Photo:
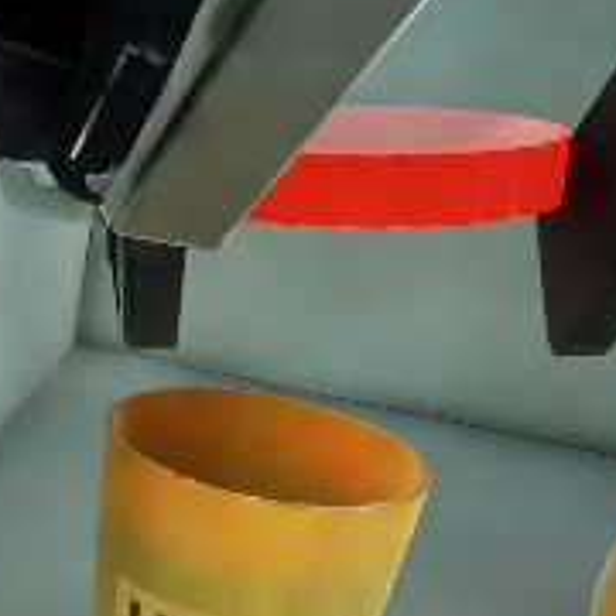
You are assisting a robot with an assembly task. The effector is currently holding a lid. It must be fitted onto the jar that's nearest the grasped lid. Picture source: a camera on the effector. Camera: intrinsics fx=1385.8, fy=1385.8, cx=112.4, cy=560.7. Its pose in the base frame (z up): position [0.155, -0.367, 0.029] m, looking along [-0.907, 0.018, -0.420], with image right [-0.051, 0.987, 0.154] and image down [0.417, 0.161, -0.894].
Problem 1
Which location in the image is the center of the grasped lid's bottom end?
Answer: (353, 191)
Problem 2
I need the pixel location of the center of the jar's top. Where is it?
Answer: (267, 442)
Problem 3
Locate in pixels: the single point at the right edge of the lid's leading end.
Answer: (565, 196)
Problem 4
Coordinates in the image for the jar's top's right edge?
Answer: (432, 476)
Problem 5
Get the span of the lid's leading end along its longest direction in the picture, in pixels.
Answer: 415
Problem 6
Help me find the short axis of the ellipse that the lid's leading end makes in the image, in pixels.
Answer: 67
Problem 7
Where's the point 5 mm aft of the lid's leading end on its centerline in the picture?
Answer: (356, 149)
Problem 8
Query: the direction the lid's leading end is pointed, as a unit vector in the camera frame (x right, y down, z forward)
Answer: [0.01, 0.91, 0.41]
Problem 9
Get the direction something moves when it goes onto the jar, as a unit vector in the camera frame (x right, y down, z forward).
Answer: [-0.15, 0.89, 0.42]
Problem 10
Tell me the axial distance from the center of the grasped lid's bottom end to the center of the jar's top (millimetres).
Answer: 35.3
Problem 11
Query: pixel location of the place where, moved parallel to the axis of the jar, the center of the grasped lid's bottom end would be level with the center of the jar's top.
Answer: (294, 456)
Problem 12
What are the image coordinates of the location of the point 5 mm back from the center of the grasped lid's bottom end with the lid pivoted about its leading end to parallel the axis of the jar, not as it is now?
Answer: (363, 150)
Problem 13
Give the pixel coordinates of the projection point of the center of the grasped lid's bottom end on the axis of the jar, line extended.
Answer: (323, 181)
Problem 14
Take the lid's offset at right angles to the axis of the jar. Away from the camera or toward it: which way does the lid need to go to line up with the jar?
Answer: away
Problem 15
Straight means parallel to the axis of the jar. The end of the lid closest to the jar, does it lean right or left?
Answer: It leans right.
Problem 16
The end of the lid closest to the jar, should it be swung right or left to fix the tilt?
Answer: It should be swung left.
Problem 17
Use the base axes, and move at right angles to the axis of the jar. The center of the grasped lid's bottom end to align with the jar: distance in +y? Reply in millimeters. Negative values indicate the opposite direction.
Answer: -3.5
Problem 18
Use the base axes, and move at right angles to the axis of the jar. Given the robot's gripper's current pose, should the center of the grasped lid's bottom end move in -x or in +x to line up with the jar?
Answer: -x
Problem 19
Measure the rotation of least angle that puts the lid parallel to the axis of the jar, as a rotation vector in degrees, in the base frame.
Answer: [-9, 1, 0]
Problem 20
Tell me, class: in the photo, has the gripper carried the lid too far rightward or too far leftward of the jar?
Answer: It has carried it too far rightward.
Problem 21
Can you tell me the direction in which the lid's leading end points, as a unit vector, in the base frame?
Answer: [0.01, 0.16, -0.99]
